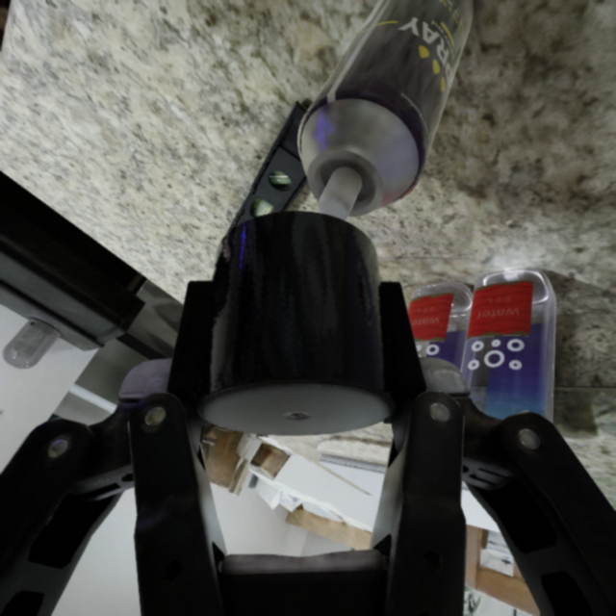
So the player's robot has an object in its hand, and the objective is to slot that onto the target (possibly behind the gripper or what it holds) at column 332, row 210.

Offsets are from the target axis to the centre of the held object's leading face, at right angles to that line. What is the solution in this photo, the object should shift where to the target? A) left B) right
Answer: B
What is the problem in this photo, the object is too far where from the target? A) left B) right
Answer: A
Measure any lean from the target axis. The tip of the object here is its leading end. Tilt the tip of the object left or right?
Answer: Right
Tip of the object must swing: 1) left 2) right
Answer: 2
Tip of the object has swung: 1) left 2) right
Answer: 1
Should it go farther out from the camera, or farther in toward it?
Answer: Farther in toward the camera, 1 mm.
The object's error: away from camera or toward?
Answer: Away from the camera.
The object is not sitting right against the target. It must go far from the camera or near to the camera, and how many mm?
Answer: Near to the camera, by 1 mm.
